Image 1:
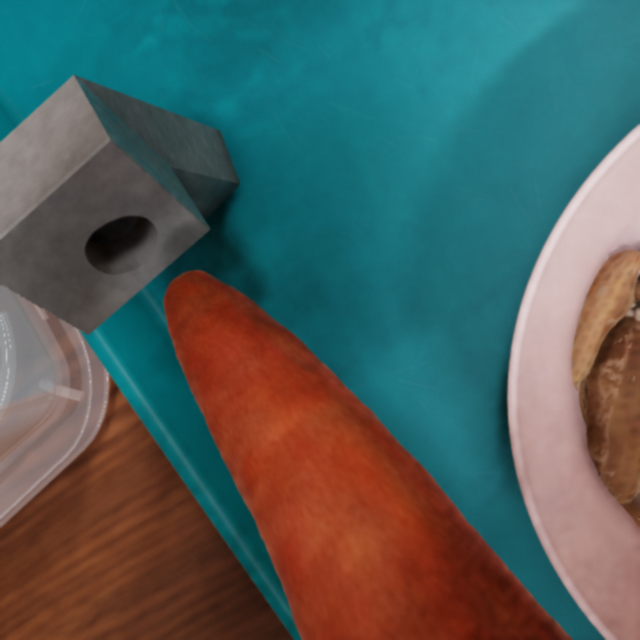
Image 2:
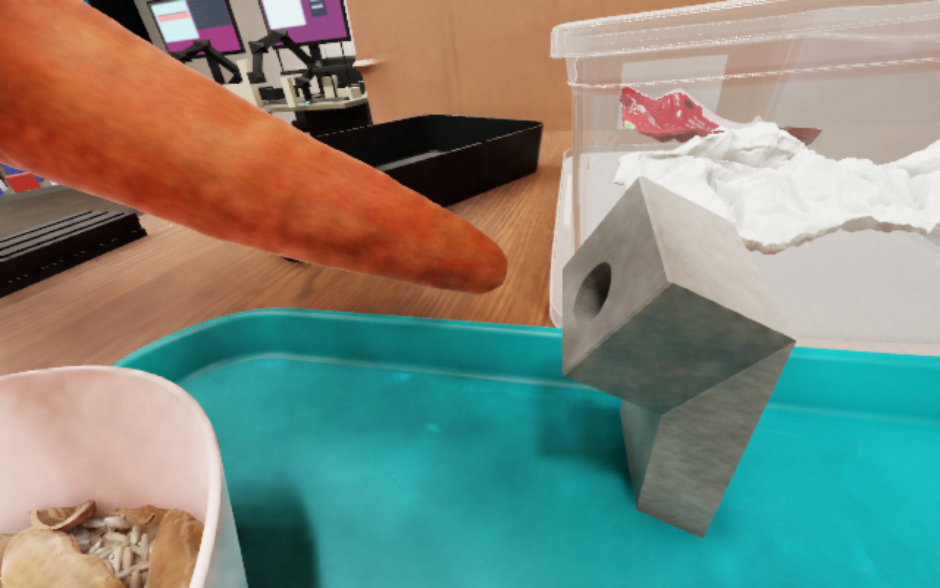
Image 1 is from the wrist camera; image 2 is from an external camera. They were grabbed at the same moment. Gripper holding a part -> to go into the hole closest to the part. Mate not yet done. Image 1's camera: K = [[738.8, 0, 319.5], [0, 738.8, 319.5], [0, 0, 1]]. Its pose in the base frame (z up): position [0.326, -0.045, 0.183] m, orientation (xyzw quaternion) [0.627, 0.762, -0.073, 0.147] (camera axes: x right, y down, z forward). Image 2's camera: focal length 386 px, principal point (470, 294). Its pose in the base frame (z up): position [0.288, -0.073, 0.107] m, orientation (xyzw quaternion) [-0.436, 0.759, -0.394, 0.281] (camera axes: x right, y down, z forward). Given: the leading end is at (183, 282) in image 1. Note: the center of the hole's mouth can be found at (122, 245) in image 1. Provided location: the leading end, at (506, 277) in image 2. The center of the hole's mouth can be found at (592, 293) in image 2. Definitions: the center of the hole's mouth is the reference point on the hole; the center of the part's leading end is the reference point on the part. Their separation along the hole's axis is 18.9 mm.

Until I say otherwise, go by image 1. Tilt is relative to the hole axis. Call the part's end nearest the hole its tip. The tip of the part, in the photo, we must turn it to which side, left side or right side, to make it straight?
right
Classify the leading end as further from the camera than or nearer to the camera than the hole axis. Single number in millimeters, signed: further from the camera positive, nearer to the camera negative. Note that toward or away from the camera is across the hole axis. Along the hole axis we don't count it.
-2.8
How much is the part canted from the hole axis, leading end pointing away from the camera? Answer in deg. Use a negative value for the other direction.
4
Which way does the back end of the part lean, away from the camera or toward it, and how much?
Toward the camera, 4 degrees.
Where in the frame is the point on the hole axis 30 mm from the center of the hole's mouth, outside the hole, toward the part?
(177, 353)
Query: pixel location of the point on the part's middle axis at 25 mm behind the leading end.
(243, 376)
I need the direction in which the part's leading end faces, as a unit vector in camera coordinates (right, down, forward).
[-0.48, -0.59, 0.66]
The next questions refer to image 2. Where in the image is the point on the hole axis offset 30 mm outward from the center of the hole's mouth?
(456, 232)
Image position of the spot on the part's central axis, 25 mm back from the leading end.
(374, 220)
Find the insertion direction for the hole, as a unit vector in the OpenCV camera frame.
[0.91, 0.38, 0.15]
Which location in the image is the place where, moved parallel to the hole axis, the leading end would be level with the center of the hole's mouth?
(595, 316)
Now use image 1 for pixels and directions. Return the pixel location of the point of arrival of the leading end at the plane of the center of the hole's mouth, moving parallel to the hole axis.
(148, 219)
